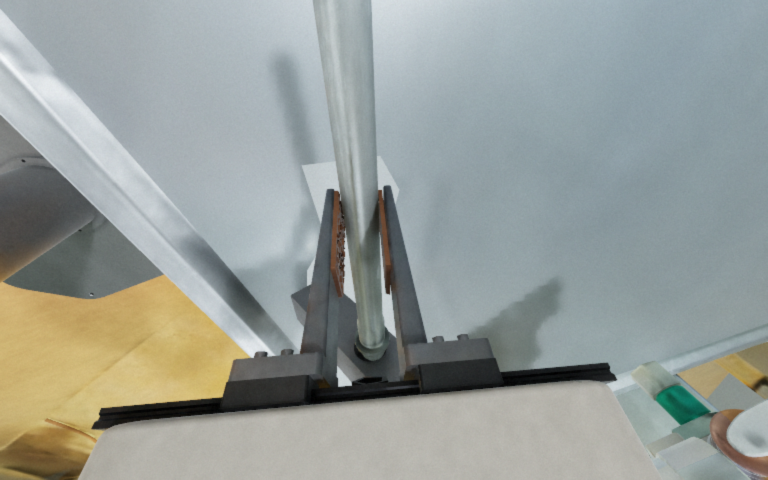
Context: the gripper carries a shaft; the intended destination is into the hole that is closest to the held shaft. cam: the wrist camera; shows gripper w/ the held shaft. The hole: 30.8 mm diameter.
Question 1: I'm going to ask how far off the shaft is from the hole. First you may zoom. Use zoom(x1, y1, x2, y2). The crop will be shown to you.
zoom(290, 220, 480, 410)
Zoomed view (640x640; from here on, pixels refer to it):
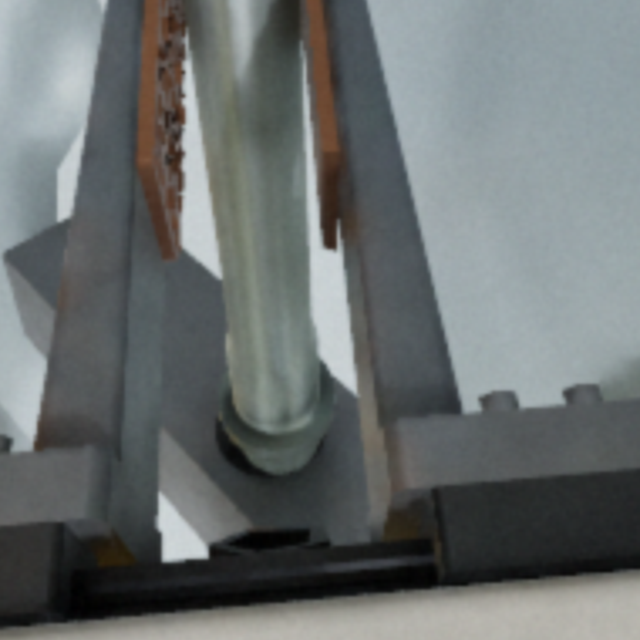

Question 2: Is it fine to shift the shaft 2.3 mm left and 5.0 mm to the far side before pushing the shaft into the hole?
No. Swing the shaft's rear end 8° to the far side, pivoting on its leading end. Then make that move, and slide it straight in.

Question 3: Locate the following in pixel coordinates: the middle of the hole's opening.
(271, 426)

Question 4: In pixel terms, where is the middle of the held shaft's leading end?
(280, 436)

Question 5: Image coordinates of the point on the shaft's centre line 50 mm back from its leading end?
(271, 334)

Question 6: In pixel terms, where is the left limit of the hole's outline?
(215, 431)

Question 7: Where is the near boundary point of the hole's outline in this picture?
(274, 477)

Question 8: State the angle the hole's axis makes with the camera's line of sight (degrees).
36°

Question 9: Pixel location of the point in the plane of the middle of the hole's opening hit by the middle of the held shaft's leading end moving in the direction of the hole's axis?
(280, 441)

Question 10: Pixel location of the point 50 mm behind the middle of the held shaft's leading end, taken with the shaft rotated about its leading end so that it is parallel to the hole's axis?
(271, 308)

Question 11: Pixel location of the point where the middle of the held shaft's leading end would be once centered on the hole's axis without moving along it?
(270, 421)

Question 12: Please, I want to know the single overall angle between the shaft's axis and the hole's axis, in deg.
8°
